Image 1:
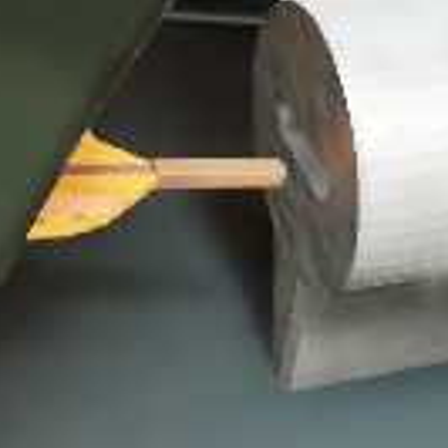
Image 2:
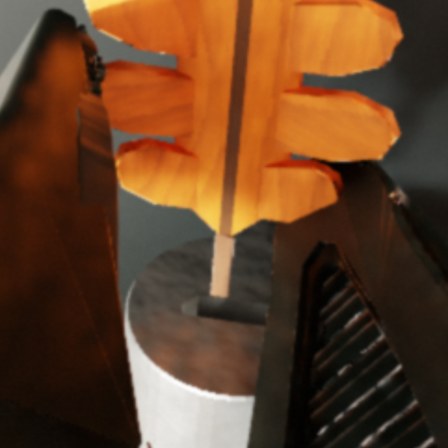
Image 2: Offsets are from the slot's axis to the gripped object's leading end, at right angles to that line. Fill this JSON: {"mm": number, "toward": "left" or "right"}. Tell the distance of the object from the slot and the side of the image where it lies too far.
{"mm": 2.4, "toward": "left"}

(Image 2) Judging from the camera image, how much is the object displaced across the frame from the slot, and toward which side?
2.4 mm toward the left

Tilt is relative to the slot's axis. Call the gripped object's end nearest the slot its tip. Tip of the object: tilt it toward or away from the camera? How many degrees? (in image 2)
Toward, 9°

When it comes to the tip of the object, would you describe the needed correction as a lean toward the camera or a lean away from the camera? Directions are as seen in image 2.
Toward
